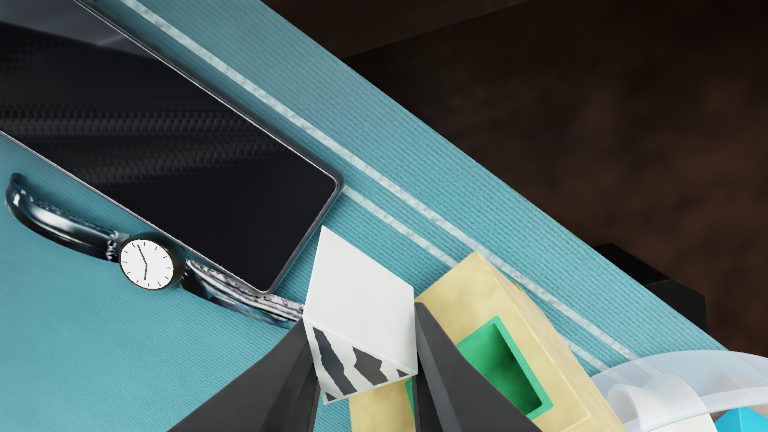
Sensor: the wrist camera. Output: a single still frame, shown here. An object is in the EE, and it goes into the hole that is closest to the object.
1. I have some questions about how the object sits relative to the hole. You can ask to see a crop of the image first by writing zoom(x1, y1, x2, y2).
zoom(230, 42, 620, 432)
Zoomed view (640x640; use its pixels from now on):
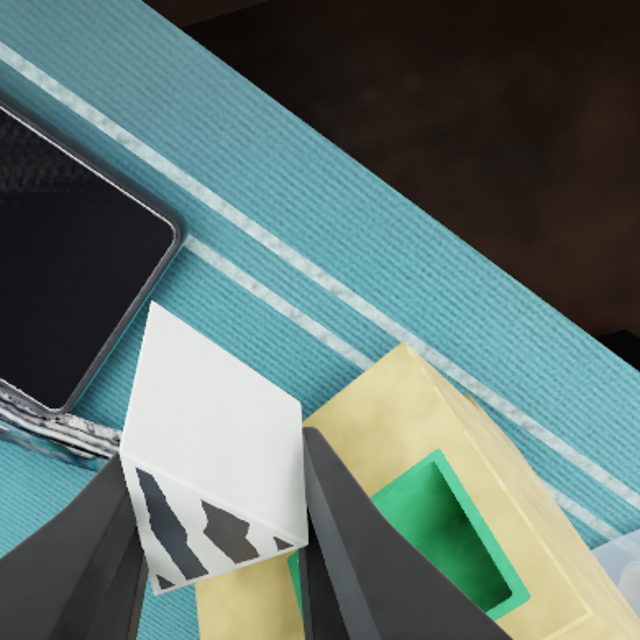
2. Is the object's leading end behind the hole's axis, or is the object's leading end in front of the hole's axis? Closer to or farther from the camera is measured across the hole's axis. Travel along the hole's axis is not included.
behind
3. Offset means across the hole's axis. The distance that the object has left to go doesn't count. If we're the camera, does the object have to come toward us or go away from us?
toward us
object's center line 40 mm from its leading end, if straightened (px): [66, 415]
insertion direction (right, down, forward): [0.67, 0.55, 0.50]
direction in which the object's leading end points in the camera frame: [0.68, 0.54, 0.50]
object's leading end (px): [229, 498]
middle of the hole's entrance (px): [387, 574]
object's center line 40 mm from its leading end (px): [65, 416]
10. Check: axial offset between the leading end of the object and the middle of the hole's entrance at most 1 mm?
no
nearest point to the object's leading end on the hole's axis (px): [293, 526]
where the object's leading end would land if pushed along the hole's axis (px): [319, 544]
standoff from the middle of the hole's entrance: 30.5 mm
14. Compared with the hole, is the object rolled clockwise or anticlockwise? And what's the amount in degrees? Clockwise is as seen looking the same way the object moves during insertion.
clockwise, 16°
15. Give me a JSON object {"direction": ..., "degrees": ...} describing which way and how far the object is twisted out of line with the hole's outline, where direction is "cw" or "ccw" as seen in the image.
{"direction": "cw", "degrees": 16}
